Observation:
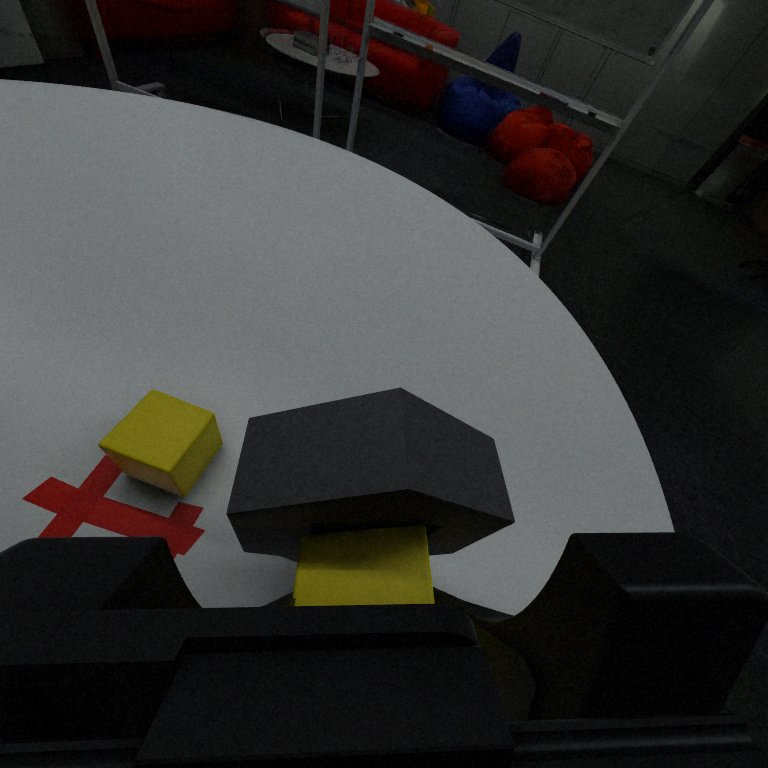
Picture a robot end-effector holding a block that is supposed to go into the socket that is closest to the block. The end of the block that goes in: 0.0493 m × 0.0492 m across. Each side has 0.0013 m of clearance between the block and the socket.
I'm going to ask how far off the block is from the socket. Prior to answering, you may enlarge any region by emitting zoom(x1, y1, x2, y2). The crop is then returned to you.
zoom(250, 460, 510, 720)
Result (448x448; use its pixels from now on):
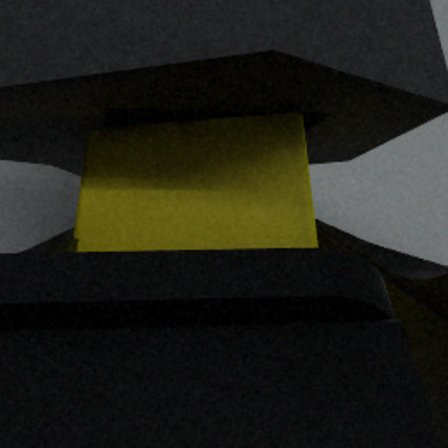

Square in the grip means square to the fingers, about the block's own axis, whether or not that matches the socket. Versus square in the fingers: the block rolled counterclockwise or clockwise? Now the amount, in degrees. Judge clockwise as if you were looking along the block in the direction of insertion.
Counterclockwise, 8°

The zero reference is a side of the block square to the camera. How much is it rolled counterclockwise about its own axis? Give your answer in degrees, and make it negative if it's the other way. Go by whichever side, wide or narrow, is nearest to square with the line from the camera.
6

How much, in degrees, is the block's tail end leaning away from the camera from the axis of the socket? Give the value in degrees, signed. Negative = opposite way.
-8

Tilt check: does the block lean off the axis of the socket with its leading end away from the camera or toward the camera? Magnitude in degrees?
Away, 8°

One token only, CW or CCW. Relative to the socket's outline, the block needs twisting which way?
CW

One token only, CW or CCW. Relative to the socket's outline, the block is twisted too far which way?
CCW

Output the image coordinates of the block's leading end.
[205, 154]

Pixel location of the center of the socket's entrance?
[202, 136]

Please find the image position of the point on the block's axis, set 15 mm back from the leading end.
[206, 220]

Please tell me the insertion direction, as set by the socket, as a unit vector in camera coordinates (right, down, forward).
[-0.04, -0.80, 0.60]

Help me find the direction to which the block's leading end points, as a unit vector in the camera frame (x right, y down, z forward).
[-0.04, -0.71, 0.70]

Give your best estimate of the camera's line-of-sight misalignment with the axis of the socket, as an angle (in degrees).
78°

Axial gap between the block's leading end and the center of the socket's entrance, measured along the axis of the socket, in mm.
4.1 mm

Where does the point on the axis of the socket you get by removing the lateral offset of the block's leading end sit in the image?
[202, 154]

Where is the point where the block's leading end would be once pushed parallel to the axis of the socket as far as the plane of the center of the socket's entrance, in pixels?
[205, 137]
